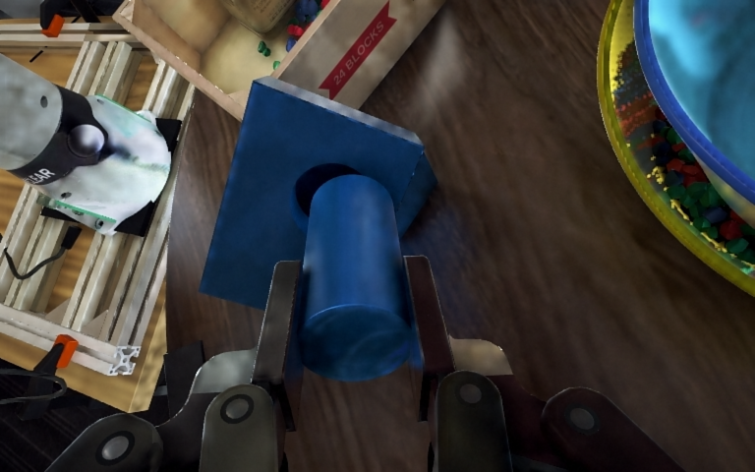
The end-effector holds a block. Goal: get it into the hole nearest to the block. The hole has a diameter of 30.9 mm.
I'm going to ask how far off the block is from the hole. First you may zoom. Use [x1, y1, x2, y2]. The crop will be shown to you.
[210, 80, 510, 380]
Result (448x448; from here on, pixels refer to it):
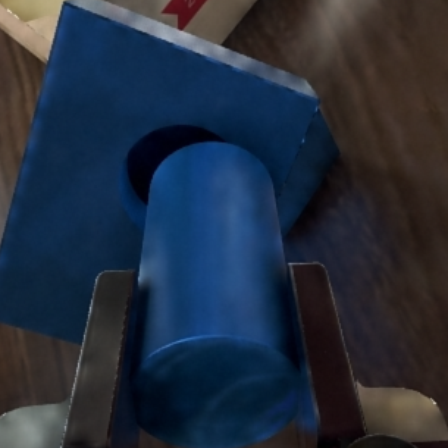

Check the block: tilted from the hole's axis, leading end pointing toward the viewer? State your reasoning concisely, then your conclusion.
Leading end at x=211, y=195
50 mm back along its center line: x=215, y=354
If it were straight, that would be at x=211, y=299
The difference has a component of 58.6 px away from the viewer
At about 5.02 px/mm, that's 58.6 / 5.02 = 11.7 mm
Its tail end leans asin(11.7 / 50) = 14° that way, so its leading end points toward the viewer
Answer: Yes

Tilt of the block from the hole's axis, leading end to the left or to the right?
Left
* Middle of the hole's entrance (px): x=183, y=187
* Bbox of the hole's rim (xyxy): [118, 125, 246, 244]
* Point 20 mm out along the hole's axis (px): x=179, y=218
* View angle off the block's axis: 34°
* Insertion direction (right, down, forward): [-0.05, -0.40, 0.91]
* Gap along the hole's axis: 4.1 mm
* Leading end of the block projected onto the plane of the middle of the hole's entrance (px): x=211, y=189
